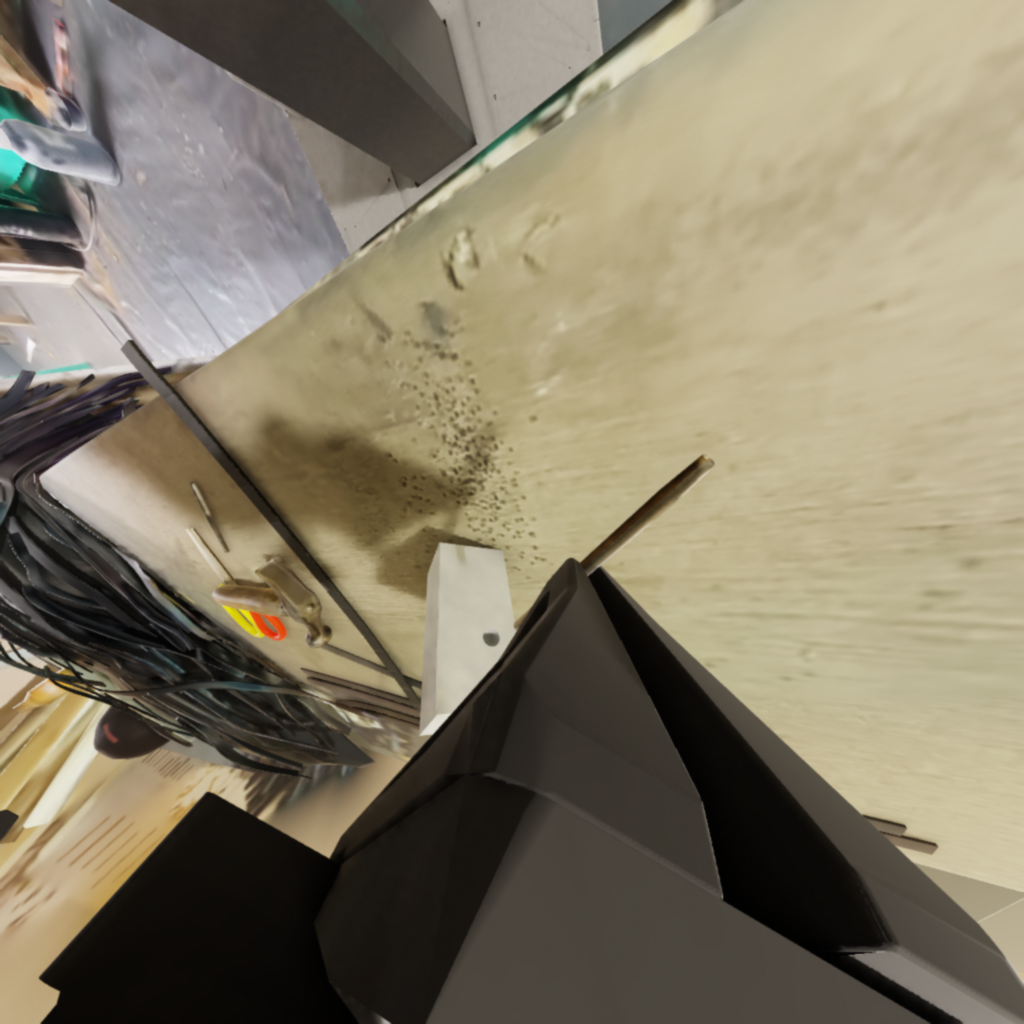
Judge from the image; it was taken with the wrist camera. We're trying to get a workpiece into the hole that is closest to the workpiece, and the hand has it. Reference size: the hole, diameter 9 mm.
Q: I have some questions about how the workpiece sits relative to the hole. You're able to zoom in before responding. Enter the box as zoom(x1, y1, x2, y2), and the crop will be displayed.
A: zoom(440, 590, 560, 710)
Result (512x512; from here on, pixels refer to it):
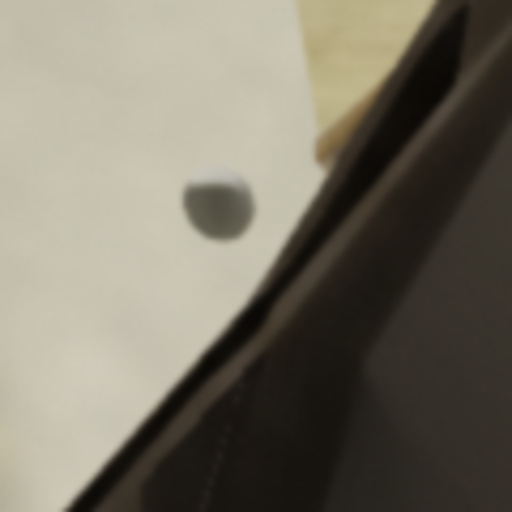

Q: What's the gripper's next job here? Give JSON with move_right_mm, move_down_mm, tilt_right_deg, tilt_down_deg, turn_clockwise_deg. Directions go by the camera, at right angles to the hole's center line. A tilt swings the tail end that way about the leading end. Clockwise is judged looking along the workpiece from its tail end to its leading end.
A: {"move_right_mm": -1.4, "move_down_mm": -8.6, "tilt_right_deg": -3, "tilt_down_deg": -3, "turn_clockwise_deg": 0}
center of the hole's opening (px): (219, 202)
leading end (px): (333, 157)
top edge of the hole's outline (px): (221, 165)
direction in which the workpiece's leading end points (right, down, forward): [-0.42, 0.63, 0.65]
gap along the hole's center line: 31.5 mm
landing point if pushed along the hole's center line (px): (226, 278)
